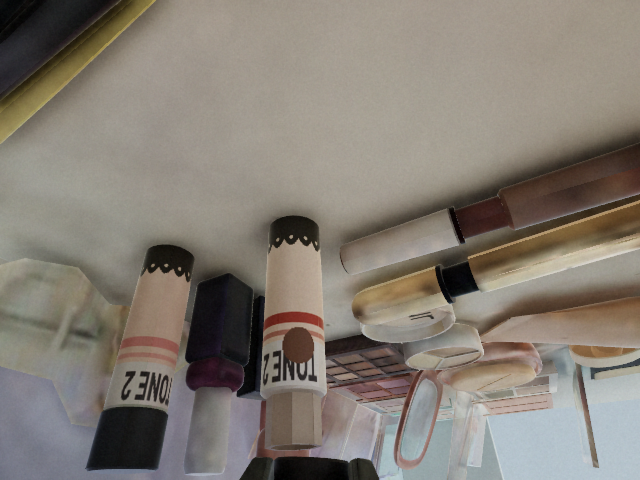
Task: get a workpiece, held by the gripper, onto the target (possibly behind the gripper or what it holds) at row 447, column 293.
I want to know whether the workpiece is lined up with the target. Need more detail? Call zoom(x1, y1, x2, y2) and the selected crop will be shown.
zoom(210, 300, 390, 480)
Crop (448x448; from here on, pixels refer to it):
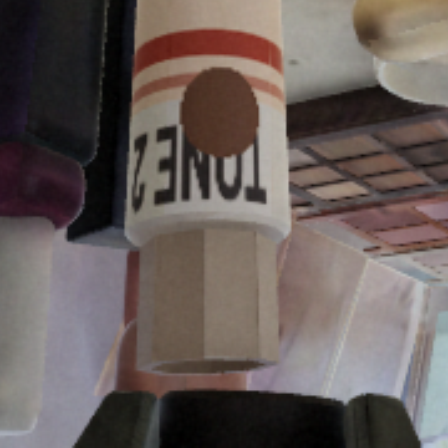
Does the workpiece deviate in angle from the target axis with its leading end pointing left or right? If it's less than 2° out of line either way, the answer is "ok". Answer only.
Right
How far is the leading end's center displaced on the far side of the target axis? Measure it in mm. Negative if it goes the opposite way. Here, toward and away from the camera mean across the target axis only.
-1.8
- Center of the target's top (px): [208, 367]
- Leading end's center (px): [254, 398]
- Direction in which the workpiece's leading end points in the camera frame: [0.04, -0.83, 0.56]
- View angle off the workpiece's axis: 86°
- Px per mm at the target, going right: 9.4
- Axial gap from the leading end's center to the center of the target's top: 3.2 mm
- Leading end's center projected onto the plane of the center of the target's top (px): [253, 363]
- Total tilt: 5°
